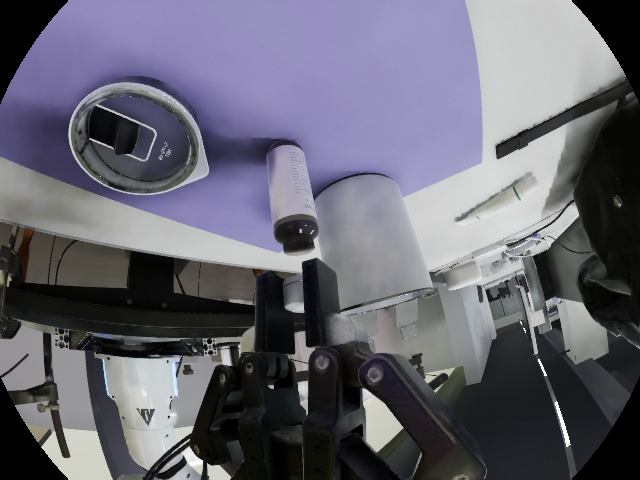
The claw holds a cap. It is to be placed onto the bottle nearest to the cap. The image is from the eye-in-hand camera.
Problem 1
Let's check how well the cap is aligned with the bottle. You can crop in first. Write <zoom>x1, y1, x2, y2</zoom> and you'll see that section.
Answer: <zoom>260, 210, 360, 310</zoom>
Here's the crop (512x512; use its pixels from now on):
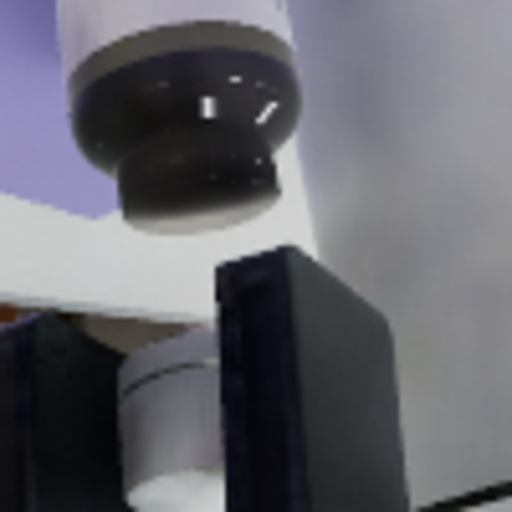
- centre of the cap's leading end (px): (228, 370)
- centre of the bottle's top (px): (201, 206)
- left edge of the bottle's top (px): (120, 218)
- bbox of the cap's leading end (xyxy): [119, 324, 336, 408]
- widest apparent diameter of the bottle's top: 159 px
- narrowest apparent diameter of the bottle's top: 58 px
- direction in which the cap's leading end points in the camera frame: [-0.08, -0.84, 0.53]
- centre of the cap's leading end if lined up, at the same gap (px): (225, 357)
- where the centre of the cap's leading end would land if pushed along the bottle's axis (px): (204, 223)

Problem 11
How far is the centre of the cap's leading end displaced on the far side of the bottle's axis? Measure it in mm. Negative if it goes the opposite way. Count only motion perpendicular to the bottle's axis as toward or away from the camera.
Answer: 5.2

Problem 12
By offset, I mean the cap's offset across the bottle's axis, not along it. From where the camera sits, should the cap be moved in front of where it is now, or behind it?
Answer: in front

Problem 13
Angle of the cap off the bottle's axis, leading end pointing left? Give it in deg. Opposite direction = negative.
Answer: -6

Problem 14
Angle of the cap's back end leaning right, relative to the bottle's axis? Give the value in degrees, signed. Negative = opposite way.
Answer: -6

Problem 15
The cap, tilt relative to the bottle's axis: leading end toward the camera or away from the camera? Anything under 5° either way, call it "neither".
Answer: away

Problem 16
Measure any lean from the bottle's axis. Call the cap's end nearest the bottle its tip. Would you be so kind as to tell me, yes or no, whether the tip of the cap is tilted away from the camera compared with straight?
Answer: Yes

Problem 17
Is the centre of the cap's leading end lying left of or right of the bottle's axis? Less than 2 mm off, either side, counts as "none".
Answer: none
